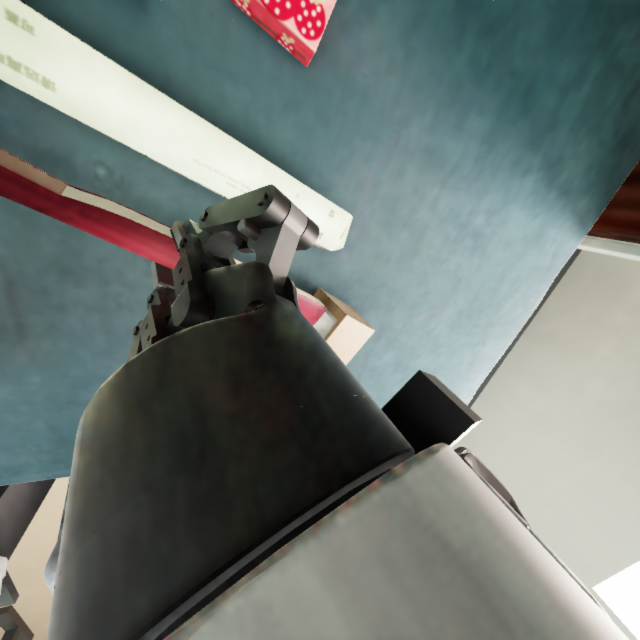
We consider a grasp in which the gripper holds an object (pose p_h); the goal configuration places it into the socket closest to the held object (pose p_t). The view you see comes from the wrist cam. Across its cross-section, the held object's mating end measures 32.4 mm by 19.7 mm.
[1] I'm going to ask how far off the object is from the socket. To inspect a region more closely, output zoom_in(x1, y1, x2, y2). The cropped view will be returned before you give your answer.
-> zoom_in(260, 270, 370, 380)
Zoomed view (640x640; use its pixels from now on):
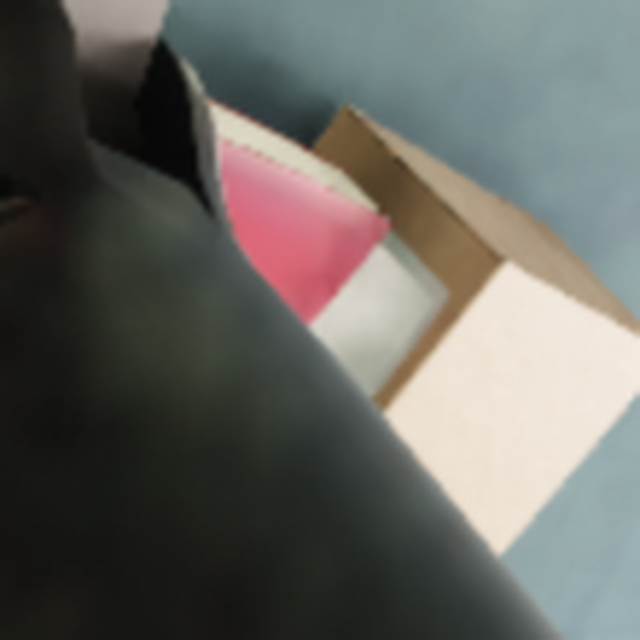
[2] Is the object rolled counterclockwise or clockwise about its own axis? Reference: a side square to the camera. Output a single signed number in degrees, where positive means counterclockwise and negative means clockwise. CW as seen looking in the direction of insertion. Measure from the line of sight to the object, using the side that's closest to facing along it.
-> -19
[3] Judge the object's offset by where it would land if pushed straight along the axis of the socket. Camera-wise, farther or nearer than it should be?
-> Farther
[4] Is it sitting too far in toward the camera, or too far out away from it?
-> Too far out away from it
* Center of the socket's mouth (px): [351, 341]
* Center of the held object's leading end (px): [315, 261]
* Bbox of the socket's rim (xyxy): [272, 240, 435, 445]
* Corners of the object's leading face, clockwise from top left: [343, 168], [395, 224], [287, 356], [241, 296]
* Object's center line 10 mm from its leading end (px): [282, 246]
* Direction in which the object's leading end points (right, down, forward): [0.60, 0.27, 0.75]
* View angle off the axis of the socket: 44 degrees
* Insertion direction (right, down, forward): [0.64, 0.30, 0.70]
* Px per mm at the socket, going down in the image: 5.2
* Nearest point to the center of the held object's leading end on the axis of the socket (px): [316, 326]
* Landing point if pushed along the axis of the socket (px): [349, 277]
